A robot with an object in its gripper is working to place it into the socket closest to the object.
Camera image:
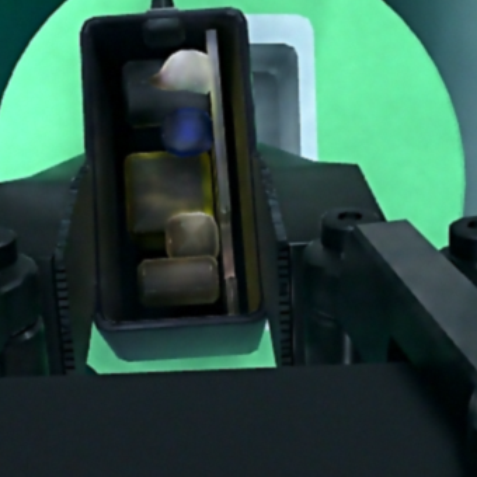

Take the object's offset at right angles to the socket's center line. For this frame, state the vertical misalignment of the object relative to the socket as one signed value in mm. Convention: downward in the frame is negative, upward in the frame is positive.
-13 mm

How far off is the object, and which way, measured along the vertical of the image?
13 mm toward the bottom

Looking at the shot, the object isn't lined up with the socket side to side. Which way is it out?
Left

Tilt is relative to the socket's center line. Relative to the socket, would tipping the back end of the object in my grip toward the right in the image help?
Yes

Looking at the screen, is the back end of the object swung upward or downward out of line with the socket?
upward

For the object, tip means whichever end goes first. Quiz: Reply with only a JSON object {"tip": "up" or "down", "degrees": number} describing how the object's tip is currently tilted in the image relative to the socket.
{"tip": "down", "degrees": 7}

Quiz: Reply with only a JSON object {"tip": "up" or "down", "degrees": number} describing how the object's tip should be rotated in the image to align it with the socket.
{"tip": "up", "degrees": 7}

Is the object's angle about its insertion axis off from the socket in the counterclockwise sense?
Yes.

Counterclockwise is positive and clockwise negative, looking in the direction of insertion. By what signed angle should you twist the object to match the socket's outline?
-3°

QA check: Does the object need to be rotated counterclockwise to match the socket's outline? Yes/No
No
